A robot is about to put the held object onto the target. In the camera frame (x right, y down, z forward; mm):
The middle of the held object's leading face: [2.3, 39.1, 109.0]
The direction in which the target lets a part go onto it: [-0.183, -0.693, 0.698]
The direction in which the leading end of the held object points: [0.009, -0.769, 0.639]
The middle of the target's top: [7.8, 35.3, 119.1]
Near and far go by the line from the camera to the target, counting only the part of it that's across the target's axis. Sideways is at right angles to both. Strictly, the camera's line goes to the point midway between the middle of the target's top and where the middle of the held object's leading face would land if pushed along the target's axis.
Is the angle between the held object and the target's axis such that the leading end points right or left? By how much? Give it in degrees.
12° right
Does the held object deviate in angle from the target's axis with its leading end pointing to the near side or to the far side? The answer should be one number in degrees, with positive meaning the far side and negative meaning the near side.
-4
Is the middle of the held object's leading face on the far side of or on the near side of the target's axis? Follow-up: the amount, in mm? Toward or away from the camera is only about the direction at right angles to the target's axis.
5 mm to the near side
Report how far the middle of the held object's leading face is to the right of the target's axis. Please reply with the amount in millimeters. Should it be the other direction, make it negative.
-7
